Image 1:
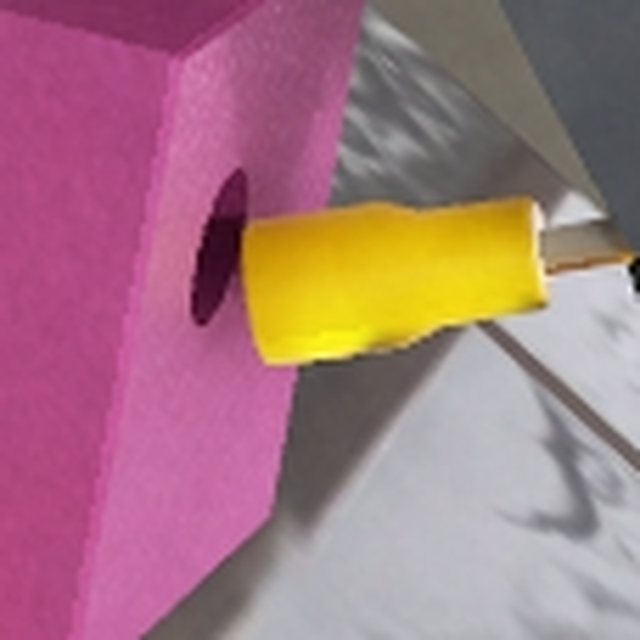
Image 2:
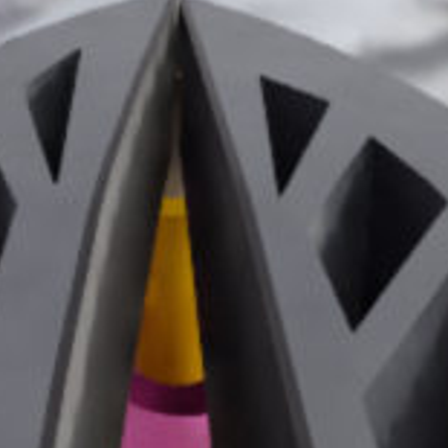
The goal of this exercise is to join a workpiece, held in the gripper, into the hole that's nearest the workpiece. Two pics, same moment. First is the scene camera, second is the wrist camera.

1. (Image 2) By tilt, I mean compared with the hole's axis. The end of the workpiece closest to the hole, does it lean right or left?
It leans right.
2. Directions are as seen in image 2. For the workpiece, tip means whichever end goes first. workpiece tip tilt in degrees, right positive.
7
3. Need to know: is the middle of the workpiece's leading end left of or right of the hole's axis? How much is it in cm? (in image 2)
0.03 cm right
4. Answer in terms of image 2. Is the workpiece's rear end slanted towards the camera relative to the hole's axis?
Yes
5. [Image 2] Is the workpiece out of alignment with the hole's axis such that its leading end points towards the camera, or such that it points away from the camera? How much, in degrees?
22° away
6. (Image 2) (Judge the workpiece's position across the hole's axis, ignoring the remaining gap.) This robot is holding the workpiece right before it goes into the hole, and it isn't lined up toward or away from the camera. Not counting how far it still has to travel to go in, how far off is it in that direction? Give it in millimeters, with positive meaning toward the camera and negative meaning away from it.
-1.9 mm
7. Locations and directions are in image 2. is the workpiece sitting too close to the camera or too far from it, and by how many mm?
too far from the camera, 1.9 mm
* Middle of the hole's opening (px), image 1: (219,248)
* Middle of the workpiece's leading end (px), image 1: (257,294)
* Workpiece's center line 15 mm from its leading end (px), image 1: (527,254)
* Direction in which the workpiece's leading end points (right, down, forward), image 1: [-0.97, 0.16, 0.17]
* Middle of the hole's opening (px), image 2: (169,393)
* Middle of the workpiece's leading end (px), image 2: (177,352)
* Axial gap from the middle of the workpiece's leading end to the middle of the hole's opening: 0.27 cm
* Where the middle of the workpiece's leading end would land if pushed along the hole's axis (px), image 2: (173,386)
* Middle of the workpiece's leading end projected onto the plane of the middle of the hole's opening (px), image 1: (211,281)
